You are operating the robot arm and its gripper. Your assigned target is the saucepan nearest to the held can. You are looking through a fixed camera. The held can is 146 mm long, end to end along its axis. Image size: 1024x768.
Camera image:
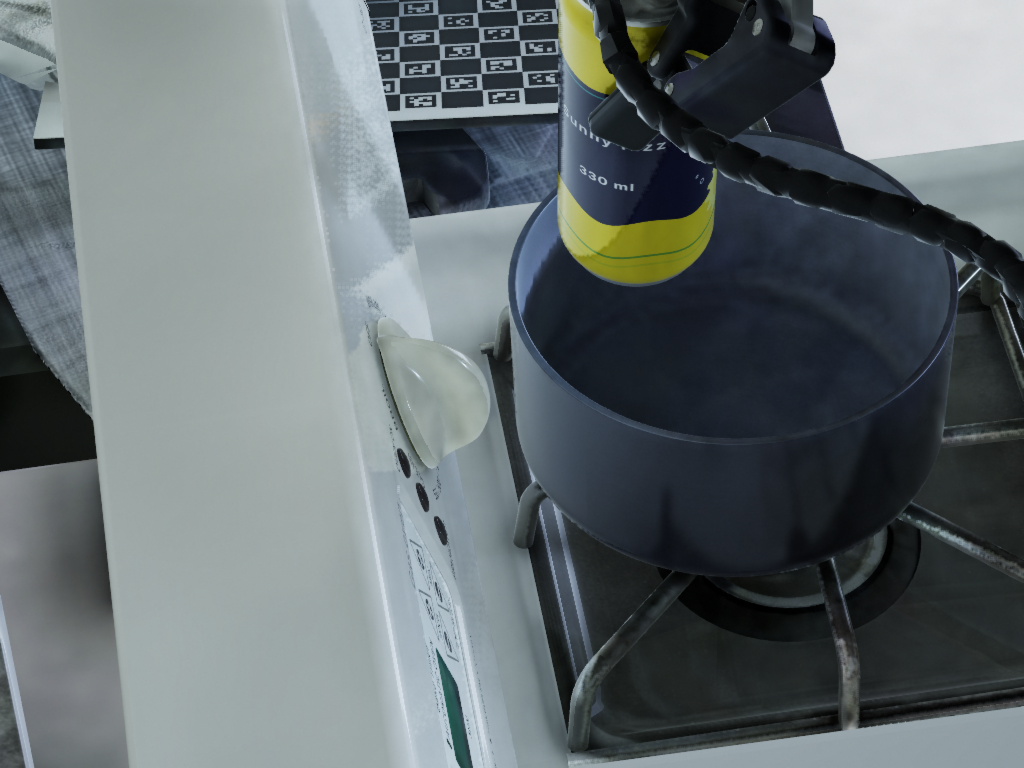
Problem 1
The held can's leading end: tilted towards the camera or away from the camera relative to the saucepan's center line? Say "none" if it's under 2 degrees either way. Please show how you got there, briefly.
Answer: Leading end at [635, 234]
50 mm back along its center line: [637, 147]
If it were straight, that would be at [634, 133]
The difference has a component of 12.7 px towards the camera
At about 1.91 px/mm, that's 12.7 / 1.91 = 6.6 mm
Its upper end leans asin(6.6 / 50) = 8° that way, so its leading end points away from the camera
=> away
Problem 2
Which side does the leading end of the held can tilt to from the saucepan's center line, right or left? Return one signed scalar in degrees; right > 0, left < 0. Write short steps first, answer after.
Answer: Leading end at [635, 234]
50 mm back along its center line: [637, 147]
If it were straight, that would be at [634, 133]
The difference has a component of 3.2 px right
At about 2.82 px/mm, that's 3.2 / 2.82 = 1.1 mm
Its upper end leans asin(1.1 / 50) = 1° that way, so its leading end points left
=> -1
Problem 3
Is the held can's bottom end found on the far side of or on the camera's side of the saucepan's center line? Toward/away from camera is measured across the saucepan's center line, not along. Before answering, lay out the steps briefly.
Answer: Leading end at [635, 234], saucepan at [732, 279]
Gap along the axis ≈ 20.6 mm
Pushed straight in, it lands at [635, 274]
Its miss has a component of 4.3 px away from the camera
Scale that way ≈ 1.91 px/mm
Offset = 4.3 / 1.91 = 2.3 mm
=> far side
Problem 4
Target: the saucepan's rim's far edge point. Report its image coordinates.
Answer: [732, 132]
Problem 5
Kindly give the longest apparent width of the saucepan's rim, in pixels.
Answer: 432 px
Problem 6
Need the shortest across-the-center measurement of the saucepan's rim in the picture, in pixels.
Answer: 304 px
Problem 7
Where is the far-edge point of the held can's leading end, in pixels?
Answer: [636, 182]
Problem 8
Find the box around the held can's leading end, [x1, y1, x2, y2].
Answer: [567, 182, 702, 288]
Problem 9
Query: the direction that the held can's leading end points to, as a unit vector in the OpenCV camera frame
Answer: [0.01, 0.58, 0.81]
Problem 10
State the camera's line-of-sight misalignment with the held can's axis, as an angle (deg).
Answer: 38 degrees
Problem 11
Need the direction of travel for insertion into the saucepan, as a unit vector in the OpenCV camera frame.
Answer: [0.03, 0.69, 0.73]
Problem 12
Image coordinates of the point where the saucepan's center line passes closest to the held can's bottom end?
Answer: [733, 239]
